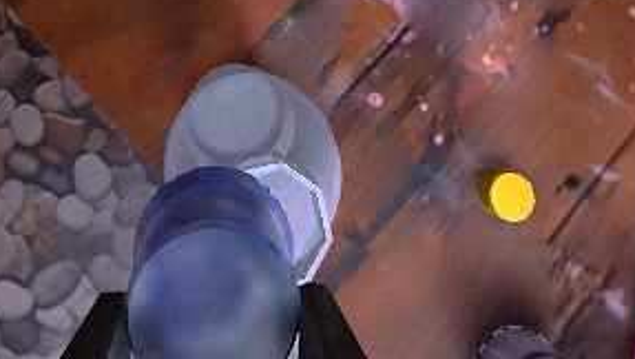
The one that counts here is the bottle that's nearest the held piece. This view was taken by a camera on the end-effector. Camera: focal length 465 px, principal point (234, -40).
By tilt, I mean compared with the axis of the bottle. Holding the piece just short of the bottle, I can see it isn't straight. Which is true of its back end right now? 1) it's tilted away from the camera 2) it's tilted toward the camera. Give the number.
1

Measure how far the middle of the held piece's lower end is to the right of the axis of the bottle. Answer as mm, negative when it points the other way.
-13
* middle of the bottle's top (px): (271, 227)
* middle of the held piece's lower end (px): (213, 246)
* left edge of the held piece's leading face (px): (135, 259)
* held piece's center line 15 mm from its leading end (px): (213, 294)
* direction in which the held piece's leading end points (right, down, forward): [-0.03, 0.04, 1.00]
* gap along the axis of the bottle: 5 mm
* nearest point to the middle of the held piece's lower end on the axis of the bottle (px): (274, 236)
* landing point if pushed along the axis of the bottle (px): (214, 237)
